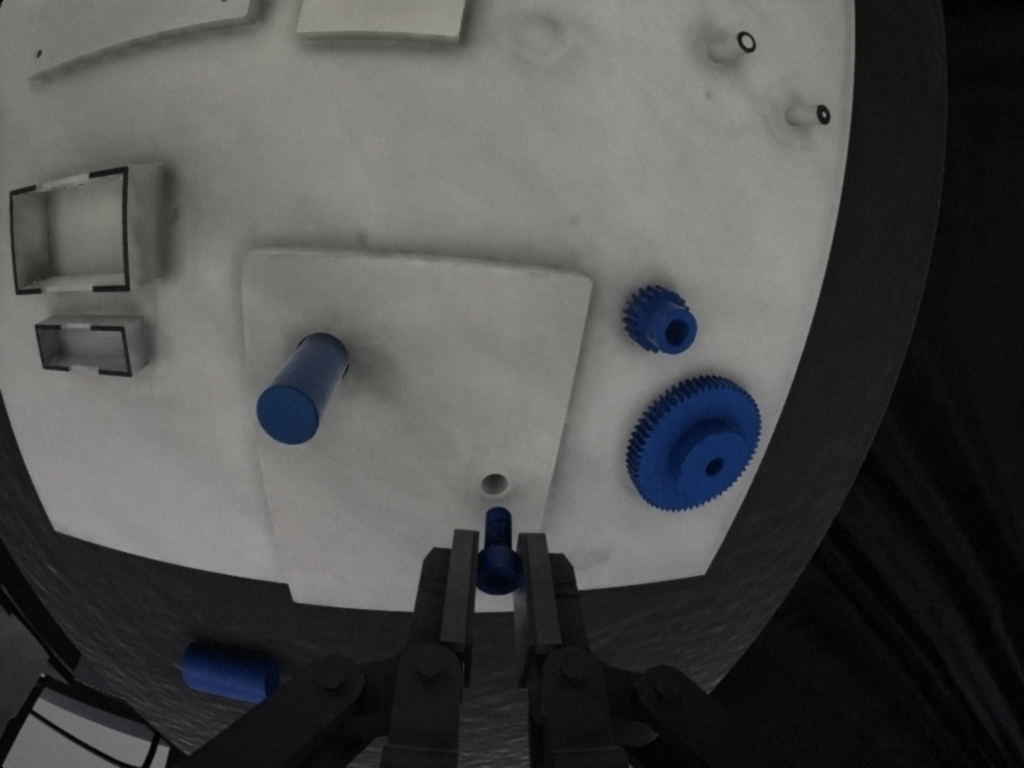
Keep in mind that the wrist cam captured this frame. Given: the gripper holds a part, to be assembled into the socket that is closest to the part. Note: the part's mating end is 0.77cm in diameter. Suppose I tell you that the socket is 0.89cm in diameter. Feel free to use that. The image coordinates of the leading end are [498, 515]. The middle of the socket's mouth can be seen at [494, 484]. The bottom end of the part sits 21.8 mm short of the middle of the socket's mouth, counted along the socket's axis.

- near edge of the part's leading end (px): [496, 505]
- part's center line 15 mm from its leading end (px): [497, 550]
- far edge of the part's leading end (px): [500, 525]
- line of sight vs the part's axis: 41°
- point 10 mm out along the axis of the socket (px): [498, 502]
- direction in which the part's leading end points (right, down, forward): [-0.01, -0.41, 0.91]

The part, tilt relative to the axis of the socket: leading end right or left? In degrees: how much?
8° right

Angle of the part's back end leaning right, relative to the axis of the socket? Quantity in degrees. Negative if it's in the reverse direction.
-8

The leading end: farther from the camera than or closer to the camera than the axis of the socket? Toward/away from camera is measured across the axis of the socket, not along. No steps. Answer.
closer

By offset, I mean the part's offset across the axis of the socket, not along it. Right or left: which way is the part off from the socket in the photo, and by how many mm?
Left, 1 mm

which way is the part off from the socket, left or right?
left
